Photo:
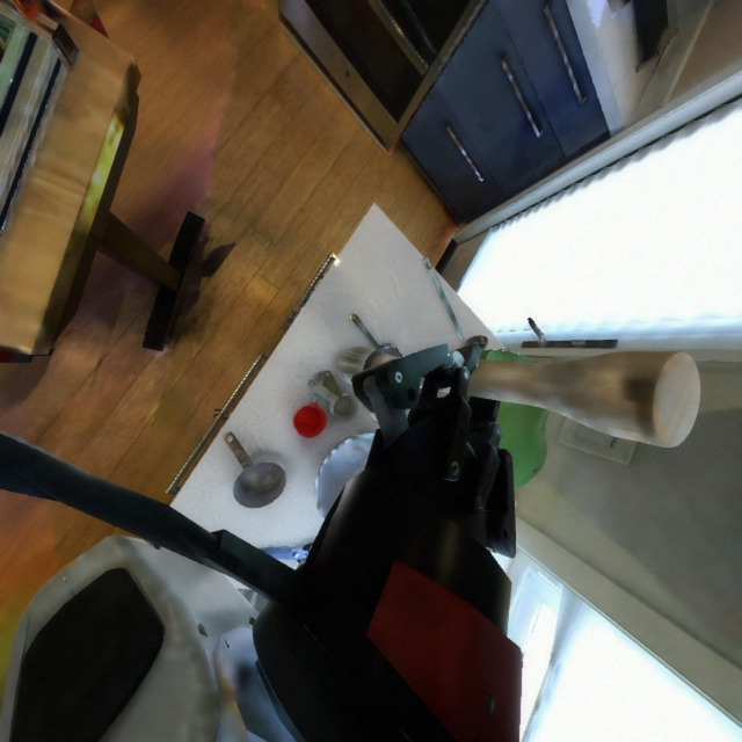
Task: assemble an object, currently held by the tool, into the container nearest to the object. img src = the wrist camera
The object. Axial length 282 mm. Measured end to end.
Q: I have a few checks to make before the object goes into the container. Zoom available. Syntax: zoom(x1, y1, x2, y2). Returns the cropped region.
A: zoom(320, 310, 440, 430)
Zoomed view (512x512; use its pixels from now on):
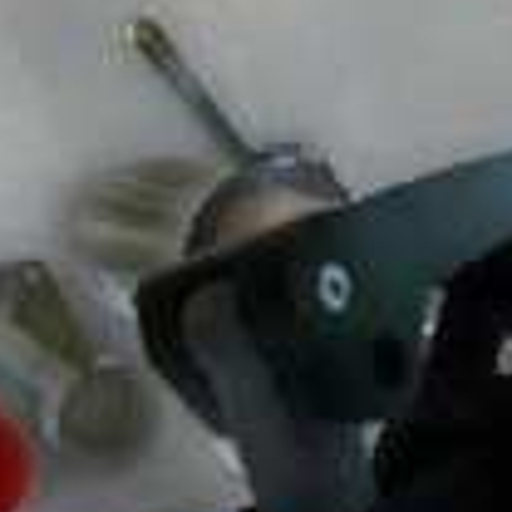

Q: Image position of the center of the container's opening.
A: (280, 265)

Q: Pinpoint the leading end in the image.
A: (269, 245)

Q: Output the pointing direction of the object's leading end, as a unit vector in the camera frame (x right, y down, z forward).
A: [-0.34, -0.06, 0.94]

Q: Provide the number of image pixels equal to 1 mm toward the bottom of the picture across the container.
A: 2.7

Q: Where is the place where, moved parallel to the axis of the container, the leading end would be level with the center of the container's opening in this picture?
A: (264, 244)

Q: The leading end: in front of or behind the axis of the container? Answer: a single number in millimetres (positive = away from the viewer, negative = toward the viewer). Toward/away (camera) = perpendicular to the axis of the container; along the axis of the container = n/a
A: -8

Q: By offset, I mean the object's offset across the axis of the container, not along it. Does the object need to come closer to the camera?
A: No.
